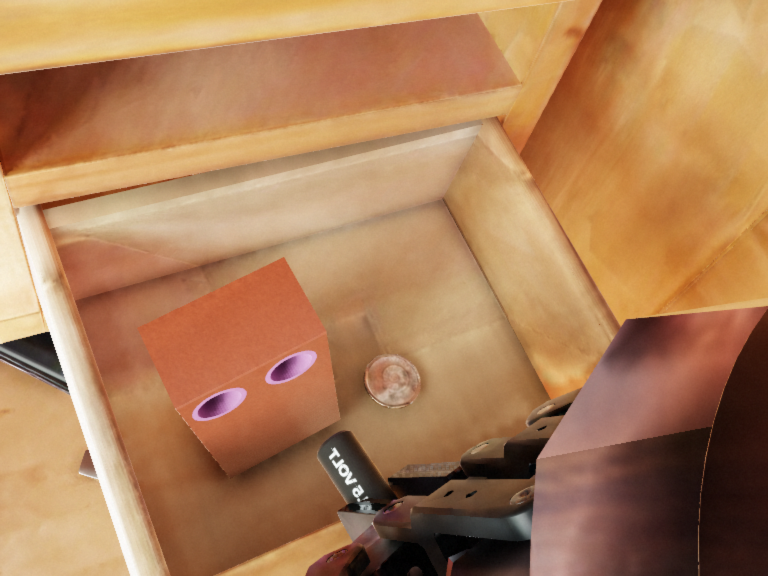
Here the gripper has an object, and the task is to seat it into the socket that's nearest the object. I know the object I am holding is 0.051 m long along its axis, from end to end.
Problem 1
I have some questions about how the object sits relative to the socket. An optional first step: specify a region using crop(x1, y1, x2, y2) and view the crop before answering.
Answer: crop(190, 270, 440, 520)
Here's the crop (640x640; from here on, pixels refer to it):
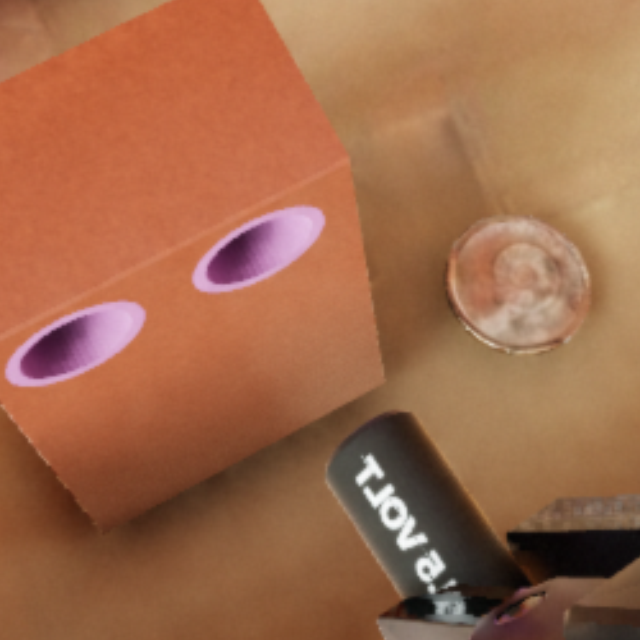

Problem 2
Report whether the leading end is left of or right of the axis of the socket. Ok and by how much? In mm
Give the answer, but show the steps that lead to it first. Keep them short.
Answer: Leading end at [365, 439], socket at [259, 250]
Gap along the axis ≈ 25.8 mm
Pushed straight in, it lands at [262, 249]
Its miss has a component of 2.7 px right
Scale that way ≈ 8.67 px/mm
Offset = 2.7 / 8.67 = 0.3 mm
So: Right, 0.3 mm

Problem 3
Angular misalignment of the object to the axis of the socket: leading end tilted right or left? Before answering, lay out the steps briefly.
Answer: Leading end at [365, 439]
10 mm back along its center line: [416, 511]
If it were straight, that would be at [407, 517]
The difference has a component of 10.3 px right
At about 9.14 px/mm, that's 10.3 / 9.14 = 1.1 mm
Its back end leans asin(1.1 / 10) = 6° that way, so its leading end points left
So: Left
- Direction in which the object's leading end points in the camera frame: [-0.58, -0.72, 0.37]
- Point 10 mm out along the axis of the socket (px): [298, 322]
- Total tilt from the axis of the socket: 7°
